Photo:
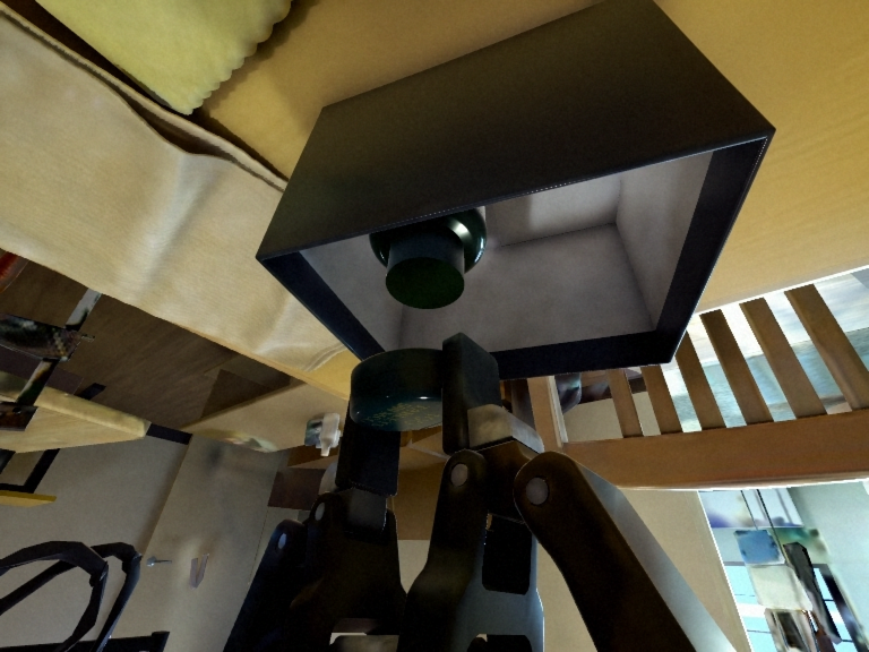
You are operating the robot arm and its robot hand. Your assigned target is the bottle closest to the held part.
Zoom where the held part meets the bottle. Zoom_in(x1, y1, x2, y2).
zoom_in(270, 220, 520, 470)
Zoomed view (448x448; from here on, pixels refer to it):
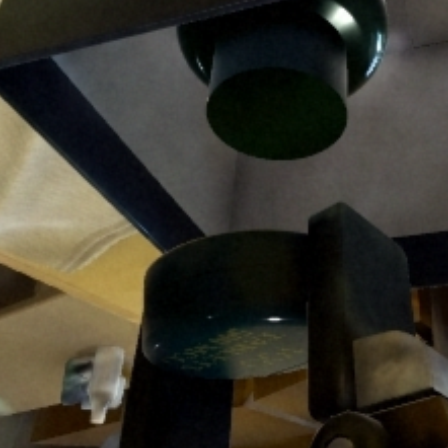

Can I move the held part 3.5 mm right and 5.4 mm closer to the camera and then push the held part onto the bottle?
No. Tilt the held part's tail end 9° left and 4° closer to the camera, pivoting on its leading end. Then make that move, and guide it straight on.
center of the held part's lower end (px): [248, 273]
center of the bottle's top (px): [276, 118]
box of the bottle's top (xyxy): [206, 67, 347, 160]
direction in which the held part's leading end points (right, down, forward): [-0.11, -0.86, 0.49]
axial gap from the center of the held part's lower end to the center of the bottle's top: 35.1 mm
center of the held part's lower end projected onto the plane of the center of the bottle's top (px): [259, 132]
